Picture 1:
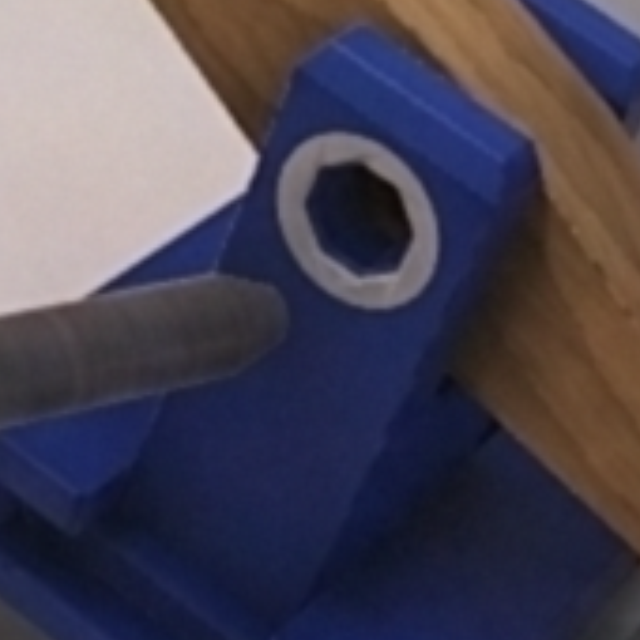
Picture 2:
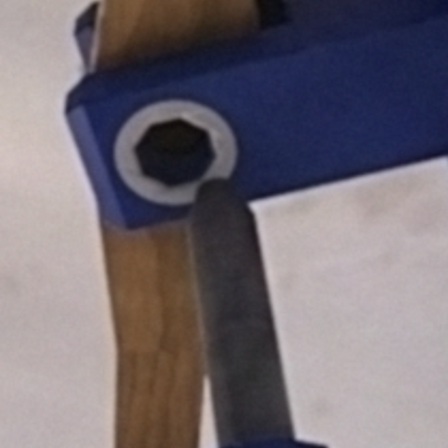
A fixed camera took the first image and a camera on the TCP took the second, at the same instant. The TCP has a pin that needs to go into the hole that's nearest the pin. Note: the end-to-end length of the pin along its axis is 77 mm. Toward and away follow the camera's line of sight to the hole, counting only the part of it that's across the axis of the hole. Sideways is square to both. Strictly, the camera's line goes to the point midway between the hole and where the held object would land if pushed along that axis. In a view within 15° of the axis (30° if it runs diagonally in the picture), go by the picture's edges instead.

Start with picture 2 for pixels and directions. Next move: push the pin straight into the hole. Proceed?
Not yet. Tilt the pin's back end 2° left and 21° to the near side, pivoting on its leading end. Shift the pin 4 mm left and 1 mm to the far side. Then push it straight in.
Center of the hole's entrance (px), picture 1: (357, 221)
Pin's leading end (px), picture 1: (273, 314)
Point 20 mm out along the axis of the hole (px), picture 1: (213, 324)
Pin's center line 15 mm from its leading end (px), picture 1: (113, 347)
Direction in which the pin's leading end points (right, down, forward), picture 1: [0.75, -0.15, 0.64]
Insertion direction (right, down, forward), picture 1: [0.51, -0.39, 0.76]
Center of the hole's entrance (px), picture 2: (175, 153)
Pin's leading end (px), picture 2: (215, 187)
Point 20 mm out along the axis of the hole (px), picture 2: (182, 249)
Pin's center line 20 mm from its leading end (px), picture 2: (240, 339)
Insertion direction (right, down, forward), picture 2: [-0.07, -0.55, 0.83]
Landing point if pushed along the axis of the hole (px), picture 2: (210, 143)
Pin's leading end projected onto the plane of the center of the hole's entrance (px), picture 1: (340, 264)

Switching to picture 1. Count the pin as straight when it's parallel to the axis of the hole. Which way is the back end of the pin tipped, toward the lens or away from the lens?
Away from the lens

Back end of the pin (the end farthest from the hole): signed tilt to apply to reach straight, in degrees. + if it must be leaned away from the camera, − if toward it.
-8°

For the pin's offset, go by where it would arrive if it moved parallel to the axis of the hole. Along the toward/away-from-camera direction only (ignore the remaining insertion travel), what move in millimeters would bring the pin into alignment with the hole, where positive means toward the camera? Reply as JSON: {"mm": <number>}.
{"mm": 4}

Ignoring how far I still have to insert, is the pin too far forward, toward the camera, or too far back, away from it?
It's too far back.
